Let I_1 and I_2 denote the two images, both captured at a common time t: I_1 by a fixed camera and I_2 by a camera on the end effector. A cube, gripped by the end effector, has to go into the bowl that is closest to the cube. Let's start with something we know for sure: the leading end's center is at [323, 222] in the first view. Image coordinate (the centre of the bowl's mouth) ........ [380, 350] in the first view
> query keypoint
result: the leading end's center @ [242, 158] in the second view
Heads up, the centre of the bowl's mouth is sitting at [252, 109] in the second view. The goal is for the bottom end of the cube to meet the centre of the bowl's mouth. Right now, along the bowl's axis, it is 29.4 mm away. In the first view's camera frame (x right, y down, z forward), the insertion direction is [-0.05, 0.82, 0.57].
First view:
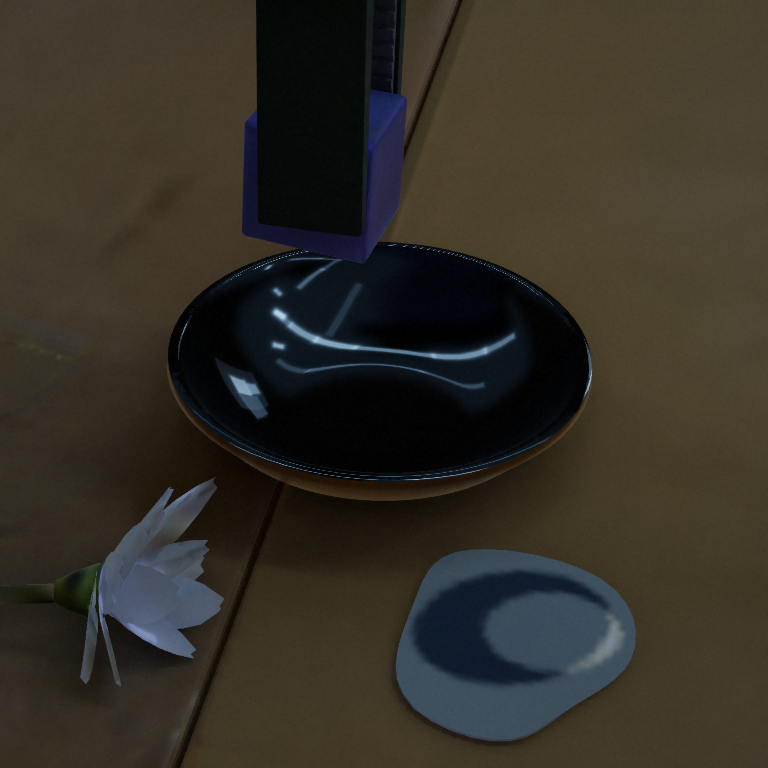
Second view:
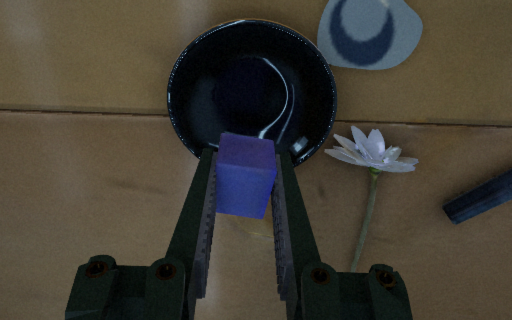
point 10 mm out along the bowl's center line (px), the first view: [382, 315]
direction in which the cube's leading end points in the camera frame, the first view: [-0.05, 0.82, 0.56]
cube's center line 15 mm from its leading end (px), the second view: [241, 174]
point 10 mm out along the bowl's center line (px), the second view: [253, 117]
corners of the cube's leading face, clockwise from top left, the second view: [221, 130], [273, 139], [261, 184], [213, 176]
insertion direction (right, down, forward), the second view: [-0.02, -0.54, 0.84]
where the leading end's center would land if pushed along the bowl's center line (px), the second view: [242, 133]
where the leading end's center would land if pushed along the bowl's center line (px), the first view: [319, 328]
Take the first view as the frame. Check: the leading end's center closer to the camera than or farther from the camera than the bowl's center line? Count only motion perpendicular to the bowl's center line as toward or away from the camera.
farther
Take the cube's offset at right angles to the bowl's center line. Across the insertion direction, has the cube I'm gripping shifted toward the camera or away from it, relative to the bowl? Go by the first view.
It has shifted away from the camera.
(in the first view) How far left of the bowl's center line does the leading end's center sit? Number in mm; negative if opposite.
+14.8
